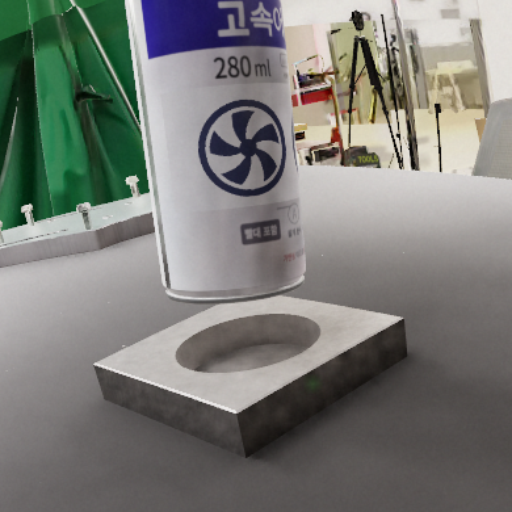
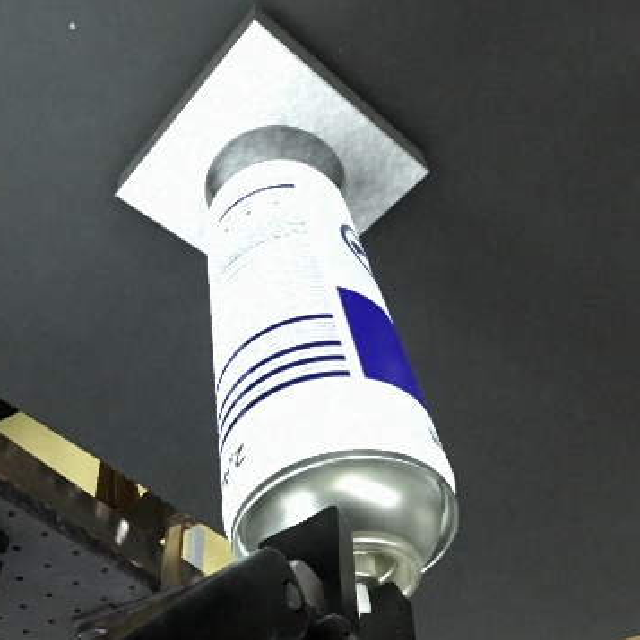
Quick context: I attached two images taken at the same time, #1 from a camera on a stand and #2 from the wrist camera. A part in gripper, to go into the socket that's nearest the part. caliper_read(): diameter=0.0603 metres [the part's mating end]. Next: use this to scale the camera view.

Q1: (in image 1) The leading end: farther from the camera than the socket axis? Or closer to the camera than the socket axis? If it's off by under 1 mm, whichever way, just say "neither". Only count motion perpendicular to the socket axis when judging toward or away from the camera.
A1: neither
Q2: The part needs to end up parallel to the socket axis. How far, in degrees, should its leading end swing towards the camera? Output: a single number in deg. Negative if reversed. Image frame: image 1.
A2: -4
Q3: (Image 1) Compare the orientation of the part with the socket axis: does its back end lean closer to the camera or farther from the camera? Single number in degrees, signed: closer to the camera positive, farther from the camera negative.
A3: -4
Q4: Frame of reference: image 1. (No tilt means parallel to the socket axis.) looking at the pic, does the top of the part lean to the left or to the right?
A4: right
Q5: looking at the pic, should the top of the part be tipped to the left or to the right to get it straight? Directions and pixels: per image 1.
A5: left
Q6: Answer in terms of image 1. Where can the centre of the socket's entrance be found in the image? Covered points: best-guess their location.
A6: [247, 340]
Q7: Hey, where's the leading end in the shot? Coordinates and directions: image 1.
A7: [235, 287]
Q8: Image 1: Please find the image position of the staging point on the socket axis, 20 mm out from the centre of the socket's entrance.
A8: [238, 298]
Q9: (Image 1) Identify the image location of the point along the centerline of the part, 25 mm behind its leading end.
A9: [229, 229]
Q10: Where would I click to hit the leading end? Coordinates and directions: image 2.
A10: [276, 222]
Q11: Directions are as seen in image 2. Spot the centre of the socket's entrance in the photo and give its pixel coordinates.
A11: [275, 192]
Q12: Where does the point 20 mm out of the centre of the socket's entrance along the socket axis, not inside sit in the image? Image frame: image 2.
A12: [276, 215]
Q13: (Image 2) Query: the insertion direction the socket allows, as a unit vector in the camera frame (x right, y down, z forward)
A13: [-0.01, -0.68, 0.73]
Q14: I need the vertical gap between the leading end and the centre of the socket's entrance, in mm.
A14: 25
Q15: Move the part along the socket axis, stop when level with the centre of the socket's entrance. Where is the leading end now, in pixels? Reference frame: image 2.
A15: [274, 192]
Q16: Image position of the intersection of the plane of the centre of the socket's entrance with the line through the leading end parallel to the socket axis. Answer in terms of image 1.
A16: [246, 340]
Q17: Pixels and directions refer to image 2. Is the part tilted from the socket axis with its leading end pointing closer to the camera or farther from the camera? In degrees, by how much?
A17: 5° farther
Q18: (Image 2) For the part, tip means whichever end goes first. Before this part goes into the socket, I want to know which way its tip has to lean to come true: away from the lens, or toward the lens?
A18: Toward the lens
